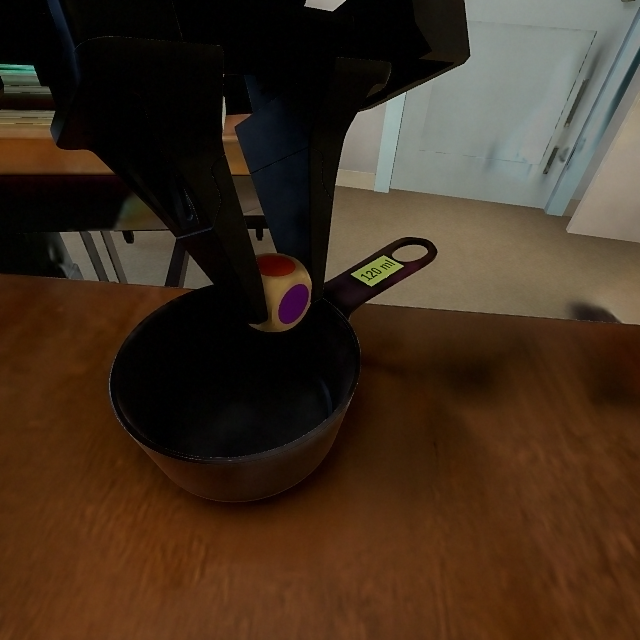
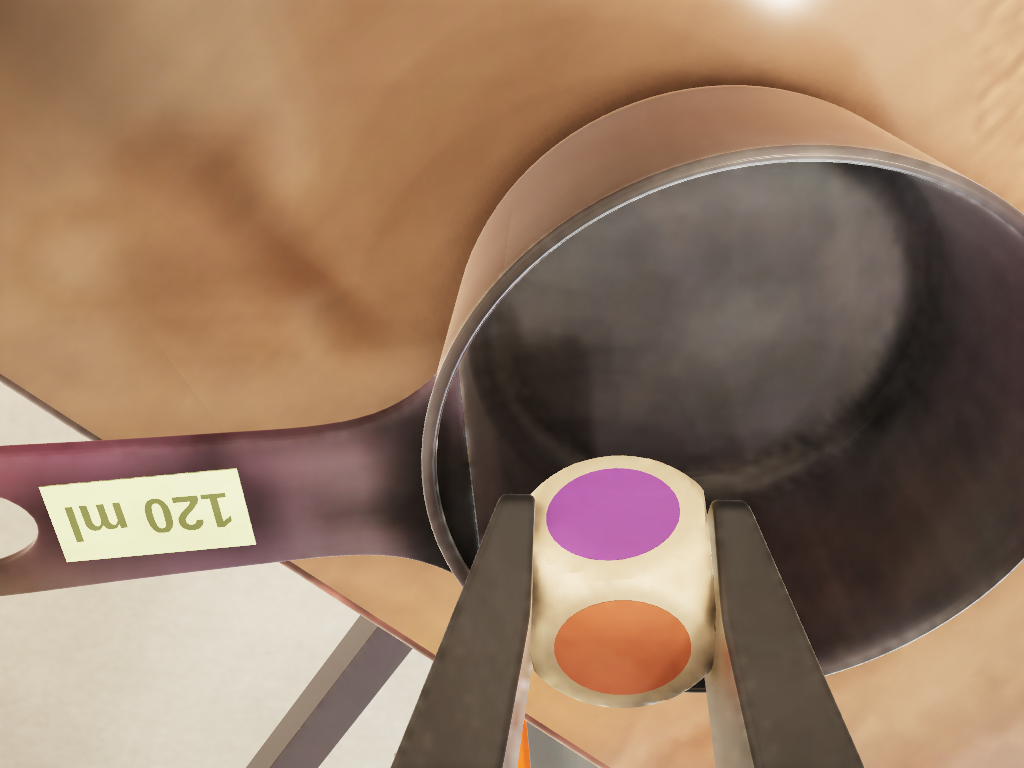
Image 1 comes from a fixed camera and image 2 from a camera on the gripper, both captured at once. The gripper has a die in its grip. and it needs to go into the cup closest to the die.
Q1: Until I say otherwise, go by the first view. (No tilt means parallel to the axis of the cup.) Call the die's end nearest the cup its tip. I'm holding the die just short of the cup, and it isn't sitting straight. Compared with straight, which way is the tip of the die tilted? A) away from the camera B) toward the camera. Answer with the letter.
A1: B

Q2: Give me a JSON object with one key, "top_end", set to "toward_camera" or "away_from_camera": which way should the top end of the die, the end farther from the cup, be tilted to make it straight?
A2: {"top_end": "toward_camera"}

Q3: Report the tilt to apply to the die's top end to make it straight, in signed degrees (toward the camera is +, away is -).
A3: +6°

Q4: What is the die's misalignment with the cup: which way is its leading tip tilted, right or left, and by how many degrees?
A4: Left, 3 degrees

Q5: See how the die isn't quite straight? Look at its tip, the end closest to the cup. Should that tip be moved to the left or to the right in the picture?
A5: Right

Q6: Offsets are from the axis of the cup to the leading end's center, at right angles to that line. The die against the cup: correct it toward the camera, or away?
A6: toward the camera

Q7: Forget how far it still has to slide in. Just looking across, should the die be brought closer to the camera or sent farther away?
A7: closer

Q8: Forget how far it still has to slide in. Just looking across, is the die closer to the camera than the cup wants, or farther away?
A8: farther away

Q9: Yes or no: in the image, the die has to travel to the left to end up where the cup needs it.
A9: Yes

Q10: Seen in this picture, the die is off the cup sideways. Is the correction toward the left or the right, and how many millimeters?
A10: Toward the left, 11.9 mm
